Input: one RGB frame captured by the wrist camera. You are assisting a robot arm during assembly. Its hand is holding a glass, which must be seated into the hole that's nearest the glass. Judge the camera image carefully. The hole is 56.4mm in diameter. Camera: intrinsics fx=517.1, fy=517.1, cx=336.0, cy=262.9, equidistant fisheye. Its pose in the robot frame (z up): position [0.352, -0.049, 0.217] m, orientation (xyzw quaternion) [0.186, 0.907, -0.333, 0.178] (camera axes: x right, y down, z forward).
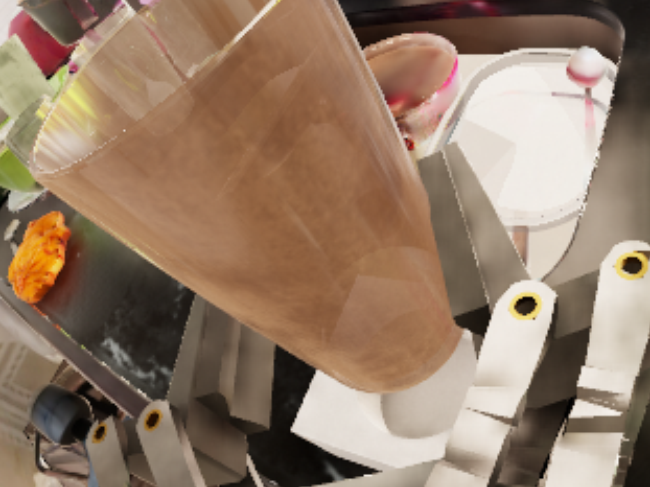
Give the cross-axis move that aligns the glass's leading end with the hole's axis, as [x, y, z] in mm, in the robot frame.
[5.0, -3.9, 0.0]
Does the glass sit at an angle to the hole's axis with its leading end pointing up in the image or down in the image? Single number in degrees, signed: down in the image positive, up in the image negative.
0
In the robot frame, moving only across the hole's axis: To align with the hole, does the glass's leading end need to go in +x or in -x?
+x
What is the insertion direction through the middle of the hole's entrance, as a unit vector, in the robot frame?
[0.00, 0.00, -1.00]
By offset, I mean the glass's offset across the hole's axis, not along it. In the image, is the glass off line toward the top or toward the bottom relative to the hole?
Toward the bottom
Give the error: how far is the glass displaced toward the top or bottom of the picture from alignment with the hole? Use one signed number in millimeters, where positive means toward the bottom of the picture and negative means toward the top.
+3 mm
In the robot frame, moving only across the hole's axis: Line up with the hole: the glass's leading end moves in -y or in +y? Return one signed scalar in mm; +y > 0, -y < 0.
-4
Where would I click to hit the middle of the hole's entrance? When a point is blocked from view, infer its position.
x=420, y=370
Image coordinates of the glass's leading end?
x=392, y=320
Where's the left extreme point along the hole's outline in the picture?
x=355, y=384
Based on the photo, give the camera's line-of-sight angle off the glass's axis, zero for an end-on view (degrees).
35 degrees
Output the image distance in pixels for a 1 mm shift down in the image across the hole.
2.3
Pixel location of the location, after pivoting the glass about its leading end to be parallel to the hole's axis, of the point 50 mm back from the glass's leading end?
x=318, y=228
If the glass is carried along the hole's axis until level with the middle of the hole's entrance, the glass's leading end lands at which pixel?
x=434, y=373
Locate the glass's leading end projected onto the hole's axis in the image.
x=375, y=317
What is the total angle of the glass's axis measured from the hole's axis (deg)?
1 degree
